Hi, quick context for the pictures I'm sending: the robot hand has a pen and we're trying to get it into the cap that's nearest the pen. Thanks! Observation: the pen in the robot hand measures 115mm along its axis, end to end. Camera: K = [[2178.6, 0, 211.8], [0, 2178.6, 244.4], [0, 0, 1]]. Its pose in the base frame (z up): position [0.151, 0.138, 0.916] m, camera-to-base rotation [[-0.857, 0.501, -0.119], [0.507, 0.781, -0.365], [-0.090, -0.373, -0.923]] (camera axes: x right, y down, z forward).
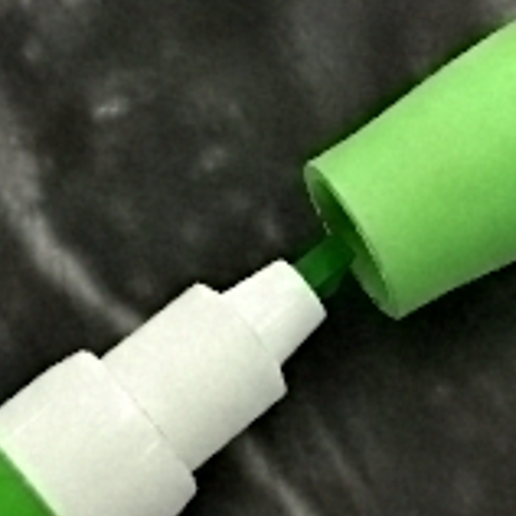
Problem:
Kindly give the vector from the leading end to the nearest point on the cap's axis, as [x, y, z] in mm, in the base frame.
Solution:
[0.0, -0.1, 0.5]
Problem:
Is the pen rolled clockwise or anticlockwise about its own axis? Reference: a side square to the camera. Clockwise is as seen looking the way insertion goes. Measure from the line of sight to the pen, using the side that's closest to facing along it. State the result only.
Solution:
Anticlockwise
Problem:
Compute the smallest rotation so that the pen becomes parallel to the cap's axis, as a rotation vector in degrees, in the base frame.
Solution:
[0, 0, -9]
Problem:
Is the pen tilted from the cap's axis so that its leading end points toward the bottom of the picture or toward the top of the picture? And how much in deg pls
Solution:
8° up
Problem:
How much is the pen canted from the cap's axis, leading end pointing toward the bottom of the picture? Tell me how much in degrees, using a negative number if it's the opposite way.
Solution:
-8
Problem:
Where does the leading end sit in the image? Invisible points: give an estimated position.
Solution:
(346, 248)
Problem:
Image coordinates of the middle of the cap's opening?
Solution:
(350, 242)
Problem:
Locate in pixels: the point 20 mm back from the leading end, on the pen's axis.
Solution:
(167, 393)
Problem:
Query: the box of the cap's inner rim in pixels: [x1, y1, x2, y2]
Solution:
[311, 178, 389, 306]
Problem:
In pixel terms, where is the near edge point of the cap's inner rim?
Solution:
(361, 235)
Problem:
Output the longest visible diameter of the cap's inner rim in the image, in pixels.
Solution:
149
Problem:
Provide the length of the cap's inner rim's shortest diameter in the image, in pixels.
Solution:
26
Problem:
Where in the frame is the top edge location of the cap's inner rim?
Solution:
(312, 178)
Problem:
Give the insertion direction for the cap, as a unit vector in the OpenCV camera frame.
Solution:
[0.86, -0.50, 0.12]
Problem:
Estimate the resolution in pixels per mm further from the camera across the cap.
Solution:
2.0
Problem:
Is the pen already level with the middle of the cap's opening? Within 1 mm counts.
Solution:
Yes
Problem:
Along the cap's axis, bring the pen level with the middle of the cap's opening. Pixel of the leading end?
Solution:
(350, 245)
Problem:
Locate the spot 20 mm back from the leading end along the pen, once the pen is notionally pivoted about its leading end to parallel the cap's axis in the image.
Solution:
(147, 366)
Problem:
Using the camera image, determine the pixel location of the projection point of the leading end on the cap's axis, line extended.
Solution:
(345, 245)
